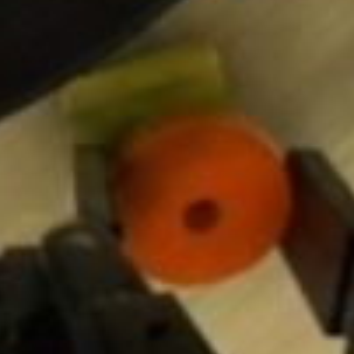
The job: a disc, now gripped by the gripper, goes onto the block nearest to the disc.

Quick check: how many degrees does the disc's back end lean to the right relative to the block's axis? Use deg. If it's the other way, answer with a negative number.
0

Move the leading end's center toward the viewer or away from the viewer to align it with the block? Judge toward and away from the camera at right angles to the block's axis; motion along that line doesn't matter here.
toward

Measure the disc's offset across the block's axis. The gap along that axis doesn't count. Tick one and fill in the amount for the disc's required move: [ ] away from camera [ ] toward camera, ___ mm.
Toward camera, 8.5 mm

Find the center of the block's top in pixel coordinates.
[162, 148]

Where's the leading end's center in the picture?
[193, 186]

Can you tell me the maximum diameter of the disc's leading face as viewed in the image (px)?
181 px

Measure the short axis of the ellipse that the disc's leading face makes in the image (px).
149 px

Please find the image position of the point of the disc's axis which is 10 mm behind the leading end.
[201, 214]

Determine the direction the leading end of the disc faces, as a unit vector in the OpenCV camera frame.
[-0.04, -0.47, 0.88]

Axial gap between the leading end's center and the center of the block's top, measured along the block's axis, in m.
0.0038 m

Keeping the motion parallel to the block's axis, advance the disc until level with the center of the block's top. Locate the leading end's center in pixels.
[189, 175]

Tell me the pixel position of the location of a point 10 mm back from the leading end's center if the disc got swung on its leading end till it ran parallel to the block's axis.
[202, 217]
